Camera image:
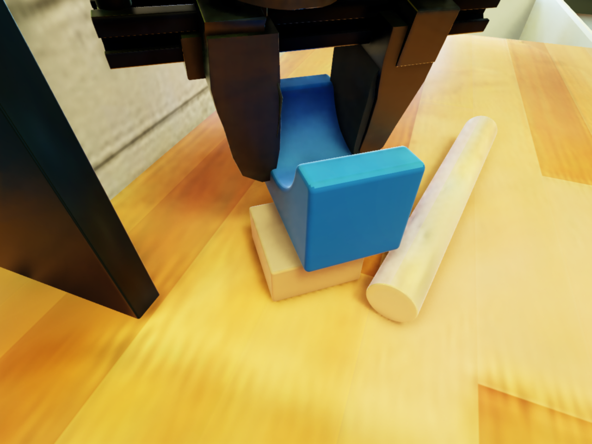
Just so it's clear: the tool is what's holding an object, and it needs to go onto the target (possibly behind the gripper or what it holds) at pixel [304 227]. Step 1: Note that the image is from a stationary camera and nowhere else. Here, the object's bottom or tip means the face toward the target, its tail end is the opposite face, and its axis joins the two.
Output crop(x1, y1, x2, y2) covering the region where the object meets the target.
crop(230, 80, 490, 340)
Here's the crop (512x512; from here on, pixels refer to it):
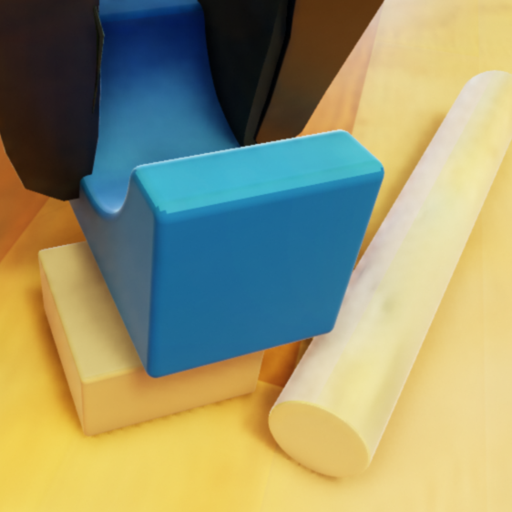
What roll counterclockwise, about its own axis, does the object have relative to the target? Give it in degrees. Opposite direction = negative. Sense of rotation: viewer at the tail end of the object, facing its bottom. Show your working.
Across its bottom, its midline runs from [87, 247] to [244, 215]
Matched to the target, that would run from [87, 247] to [244, 214]
So it's rolled about 0°
Answer: 0
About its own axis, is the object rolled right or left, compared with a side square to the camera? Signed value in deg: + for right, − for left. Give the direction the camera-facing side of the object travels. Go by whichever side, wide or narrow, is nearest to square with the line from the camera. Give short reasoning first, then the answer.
Across its bottom, its midline runs from [87, 247] to [244, 215]
Square to the camera, that would run from [84, 225] to [253, 236]
So it's rolled about 24° right
Answer: 24
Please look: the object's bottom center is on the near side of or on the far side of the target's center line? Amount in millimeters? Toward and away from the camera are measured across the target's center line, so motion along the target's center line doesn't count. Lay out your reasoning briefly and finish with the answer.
Bottom at [168, 230], target at [146, 289]
Gap along the axis ≈ 1.7 mm
Pushed straight on, it lands at [167, 238]
Its miss has a component of 52.6 px to the far side
Scale that way ≈ 4.06 px/mm
Offset = 52.6 / 4.06 = 13.0 mm
Answer: 13.0 mm to the far side
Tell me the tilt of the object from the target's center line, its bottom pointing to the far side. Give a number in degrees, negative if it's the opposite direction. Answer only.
-1
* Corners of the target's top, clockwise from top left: [35, 249], [194, 216], [272, 335], [84, 385]
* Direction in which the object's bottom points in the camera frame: [-0.02, 0.73, 0.69]
